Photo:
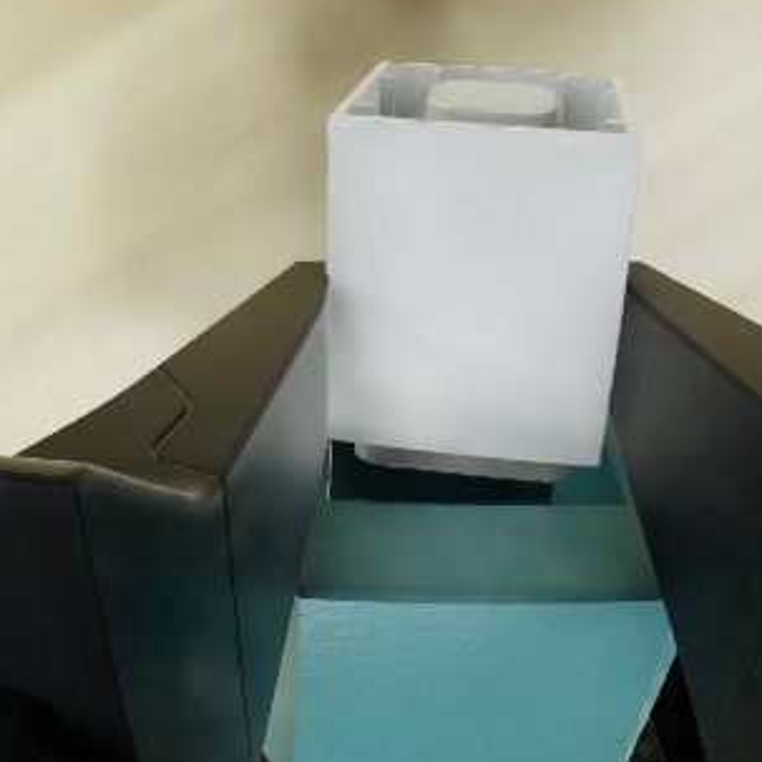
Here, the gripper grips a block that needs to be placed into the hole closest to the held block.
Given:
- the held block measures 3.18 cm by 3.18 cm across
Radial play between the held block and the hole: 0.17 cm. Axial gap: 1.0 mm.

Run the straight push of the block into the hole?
No. Turn the block 11° counterclockwise, as seen from its rear end. Then guide it straight in.

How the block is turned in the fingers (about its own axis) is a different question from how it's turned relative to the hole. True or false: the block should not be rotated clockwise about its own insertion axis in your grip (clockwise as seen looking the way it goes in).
True

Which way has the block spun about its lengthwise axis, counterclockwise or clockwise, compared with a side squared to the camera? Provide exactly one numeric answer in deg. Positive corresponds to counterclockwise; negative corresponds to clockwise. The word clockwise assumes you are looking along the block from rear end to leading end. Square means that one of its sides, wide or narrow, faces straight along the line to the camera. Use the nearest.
-3

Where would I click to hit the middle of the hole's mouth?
(467, 424)

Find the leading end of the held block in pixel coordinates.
(470, 419)

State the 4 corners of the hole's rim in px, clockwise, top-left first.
(336, 355), (573, 363), (627, 504), (327, 499)

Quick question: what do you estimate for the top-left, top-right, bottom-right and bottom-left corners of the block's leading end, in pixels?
(386, 362), (571, 380), (571, 486), (349, 463)

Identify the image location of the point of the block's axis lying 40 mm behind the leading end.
(492, 119)

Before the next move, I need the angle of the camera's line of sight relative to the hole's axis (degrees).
58°

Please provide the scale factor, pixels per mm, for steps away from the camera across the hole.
4.0

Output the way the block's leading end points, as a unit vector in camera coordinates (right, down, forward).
[-0.02, 0.97, 0.26]

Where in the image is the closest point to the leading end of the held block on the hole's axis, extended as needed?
(468, 418)

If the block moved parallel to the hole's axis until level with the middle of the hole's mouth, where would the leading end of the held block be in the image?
(469, 425)
